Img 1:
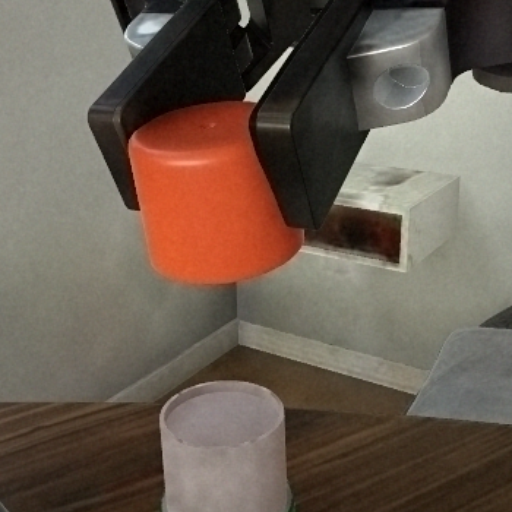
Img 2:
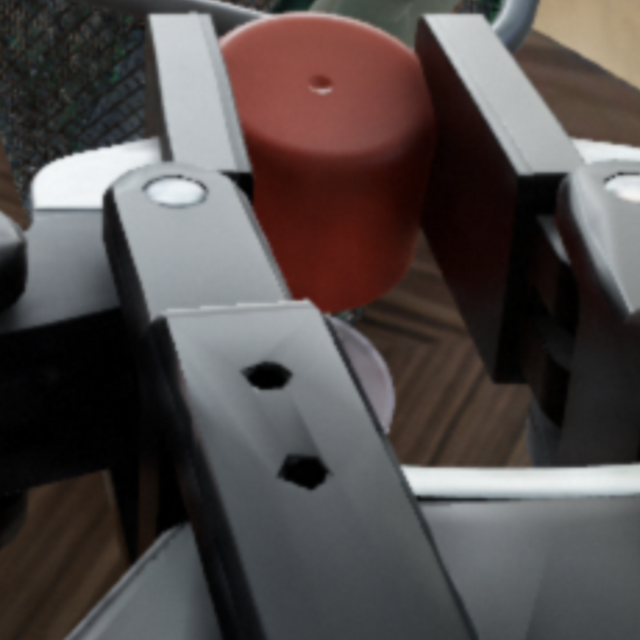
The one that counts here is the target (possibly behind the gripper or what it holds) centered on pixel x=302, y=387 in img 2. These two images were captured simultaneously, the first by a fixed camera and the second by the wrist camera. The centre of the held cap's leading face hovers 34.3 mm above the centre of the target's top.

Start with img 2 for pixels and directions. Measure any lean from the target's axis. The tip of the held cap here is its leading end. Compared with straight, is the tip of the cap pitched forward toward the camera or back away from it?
The tip is pitched forward toward the camera.
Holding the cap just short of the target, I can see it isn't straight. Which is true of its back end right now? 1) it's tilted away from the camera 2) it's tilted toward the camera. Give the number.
1
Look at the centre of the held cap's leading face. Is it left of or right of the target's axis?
Left
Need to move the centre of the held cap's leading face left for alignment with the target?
No
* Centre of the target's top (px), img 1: (222, 412)
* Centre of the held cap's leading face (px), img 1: (227, 245)
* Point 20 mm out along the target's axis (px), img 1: (216, 314)
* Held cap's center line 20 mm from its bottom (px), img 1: (209, 133)
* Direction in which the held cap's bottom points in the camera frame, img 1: [0.13, 0.90, 0.43]
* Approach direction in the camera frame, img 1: [0.03, 0.95, 0.31]
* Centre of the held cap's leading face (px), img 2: (297, 225)
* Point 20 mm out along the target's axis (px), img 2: (320, 304)
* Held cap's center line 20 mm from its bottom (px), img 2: (318, 94)
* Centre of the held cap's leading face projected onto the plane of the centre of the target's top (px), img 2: (270, 377)
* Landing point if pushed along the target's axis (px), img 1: (236, 421)
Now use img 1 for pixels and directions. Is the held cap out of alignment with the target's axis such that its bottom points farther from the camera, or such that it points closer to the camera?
Farther
